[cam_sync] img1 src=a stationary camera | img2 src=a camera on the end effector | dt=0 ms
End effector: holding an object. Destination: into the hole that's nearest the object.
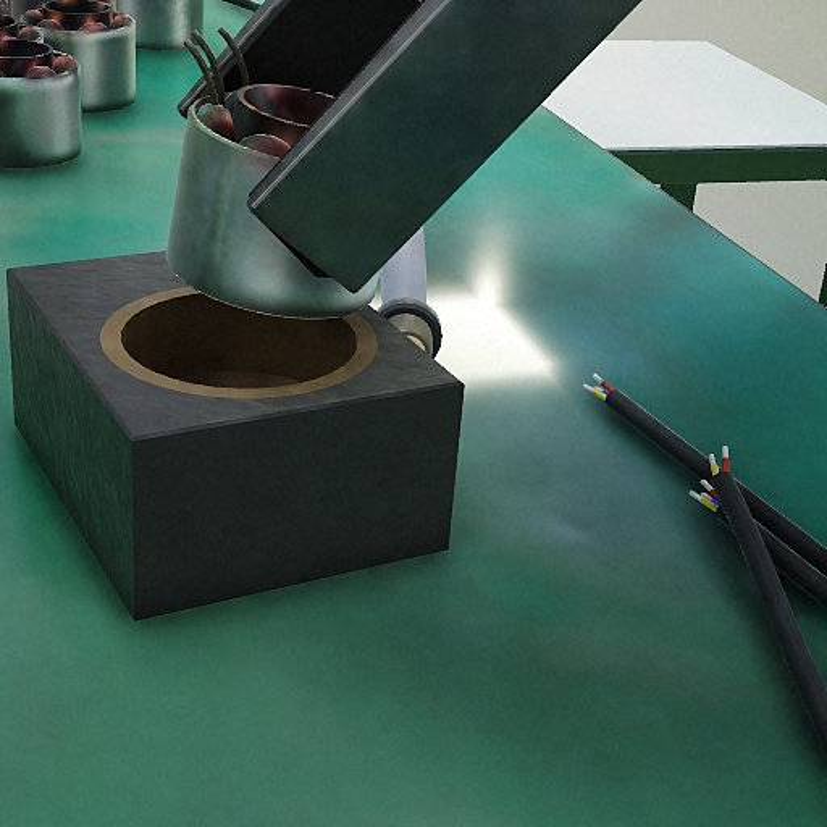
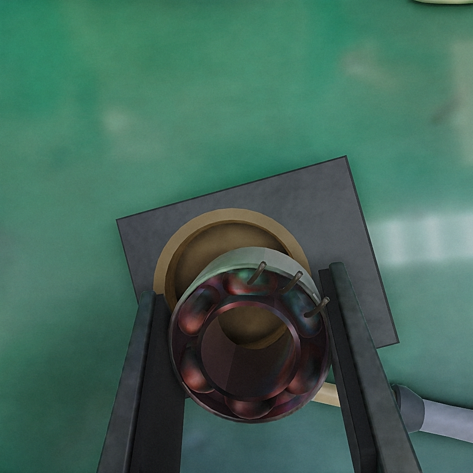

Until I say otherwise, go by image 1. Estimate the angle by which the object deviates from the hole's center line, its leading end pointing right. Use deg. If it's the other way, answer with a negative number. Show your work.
Leading end at (271, 273)
30 mm back along its center line: (297, 139)
If it were straight, that would be at (275, 136)
The difference has a component of 21.7 px right
At about 4.91 px/mm, that's 21.7 / 4.91 = 4.4 mm
Its tail end leans asin(4.4 / 30) = 8° that way, so its leading end points left
Answer: -8
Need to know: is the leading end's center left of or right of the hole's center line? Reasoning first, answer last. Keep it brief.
Leading end at (271, 273), hole at (240, 336)
Gap along the axis ≈ 11.0 mm
Pushed straight in, it lands at (269, 320)
Its miss has a component of 29.0 px right
Scale that way ≈ 4.71 px/mm
Offset = 29.0 / 4.71 = 6.2 mm
Answer: right
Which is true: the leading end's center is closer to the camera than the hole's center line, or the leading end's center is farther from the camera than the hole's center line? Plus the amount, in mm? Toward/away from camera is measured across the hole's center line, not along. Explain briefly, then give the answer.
Leading end at (271, 273), hole at (240, 336)
Gap along the axis ≈ 11.0 mm
Pushed straight in, it lands at (269, 320)
Its miss has a component of 17.3 px farther from the camera
Scale that way ≈ 1.9 px/mm
Offset = 17.3 / 1.9 = 9.1 mm
Answer: 9.1 mm farther
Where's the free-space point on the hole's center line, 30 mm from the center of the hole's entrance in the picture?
(243, 200)
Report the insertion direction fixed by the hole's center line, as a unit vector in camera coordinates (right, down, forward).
[-0.07, 0.89, 0.45]
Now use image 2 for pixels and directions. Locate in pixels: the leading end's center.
(254, 312)
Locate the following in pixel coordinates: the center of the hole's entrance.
(232, 287)
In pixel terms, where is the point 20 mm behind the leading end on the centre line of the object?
(251, 331)
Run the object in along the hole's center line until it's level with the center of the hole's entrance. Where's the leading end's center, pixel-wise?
(254, 308)
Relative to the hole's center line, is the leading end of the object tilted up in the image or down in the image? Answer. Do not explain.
up
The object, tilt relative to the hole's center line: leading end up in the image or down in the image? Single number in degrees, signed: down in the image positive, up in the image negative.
-8
